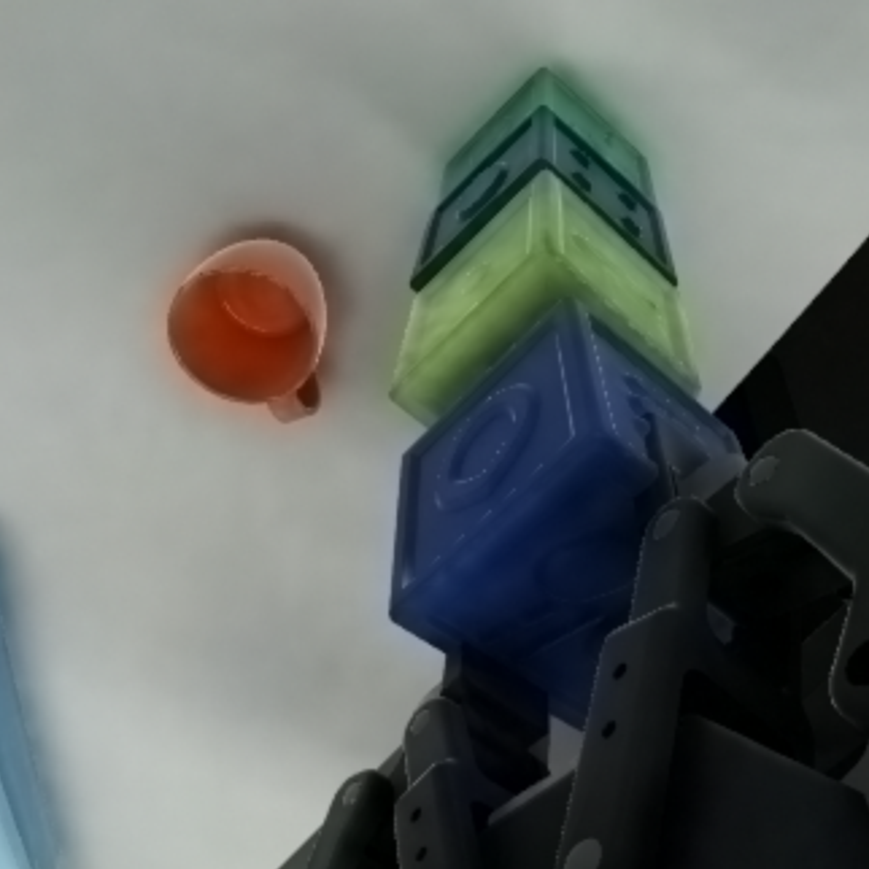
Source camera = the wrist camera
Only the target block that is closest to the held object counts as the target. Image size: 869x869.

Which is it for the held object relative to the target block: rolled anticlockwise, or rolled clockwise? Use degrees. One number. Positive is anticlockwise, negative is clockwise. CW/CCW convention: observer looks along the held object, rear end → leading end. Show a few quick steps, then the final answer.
Across its leading end, its midline runs from (488, 517) to (658, 364)
Matched to the target block, that would run from (488, 517) to (658, 364)
So it's rolled about 0°
Final answer: 0

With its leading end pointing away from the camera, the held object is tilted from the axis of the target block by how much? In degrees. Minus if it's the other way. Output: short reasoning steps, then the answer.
If it were straight, the held object would be seen about 35° from end-on
It's seen about 34° from end-on
Its rear end leans 35 - 34 = 1° nearer to the camera, so its leading end points further from the camera
Final answer: 1

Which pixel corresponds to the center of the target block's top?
(545, 397)

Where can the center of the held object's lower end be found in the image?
(570, 444)

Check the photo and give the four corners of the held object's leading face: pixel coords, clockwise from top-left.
(399, 454), (569, 287), (737, 433), (569, 574)

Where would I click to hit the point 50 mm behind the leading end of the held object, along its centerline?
(594, 594)

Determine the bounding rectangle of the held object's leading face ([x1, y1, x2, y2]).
[399, 287, 737, 574]

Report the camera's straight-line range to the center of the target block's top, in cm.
24.0 cm

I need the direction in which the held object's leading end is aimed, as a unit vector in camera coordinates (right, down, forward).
[-0.04, -0.53, 0.84]

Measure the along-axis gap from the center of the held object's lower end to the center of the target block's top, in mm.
16.9 mm

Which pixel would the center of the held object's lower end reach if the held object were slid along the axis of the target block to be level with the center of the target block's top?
(569, 402)

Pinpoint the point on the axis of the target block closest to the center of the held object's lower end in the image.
(544, 438)

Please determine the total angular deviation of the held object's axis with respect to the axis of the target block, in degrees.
5°
